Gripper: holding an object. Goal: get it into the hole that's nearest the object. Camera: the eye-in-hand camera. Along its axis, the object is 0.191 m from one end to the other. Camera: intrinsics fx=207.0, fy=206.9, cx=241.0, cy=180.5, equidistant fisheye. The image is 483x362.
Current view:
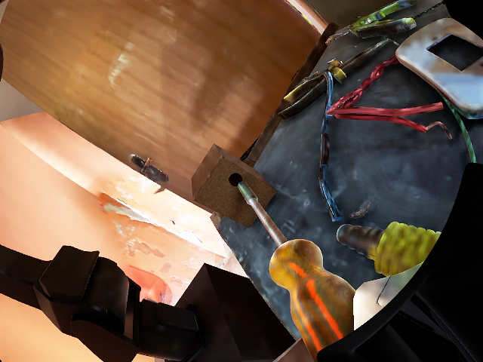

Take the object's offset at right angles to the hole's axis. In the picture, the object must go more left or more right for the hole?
More left

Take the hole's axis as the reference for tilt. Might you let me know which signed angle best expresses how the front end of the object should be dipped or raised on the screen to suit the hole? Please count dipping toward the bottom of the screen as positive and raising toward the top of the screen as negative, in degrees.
-2°

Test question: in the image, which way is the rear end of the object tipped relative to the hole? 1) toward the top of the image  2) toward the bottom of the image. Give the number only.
1

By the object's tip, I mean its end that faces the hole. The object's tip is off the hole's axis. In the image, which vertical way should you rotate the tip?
Up

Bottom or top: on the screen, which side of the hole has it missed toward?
bottom

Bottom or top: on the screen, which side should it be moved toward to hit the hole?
top

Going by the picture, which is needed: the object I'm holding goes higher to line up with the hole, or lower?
higher
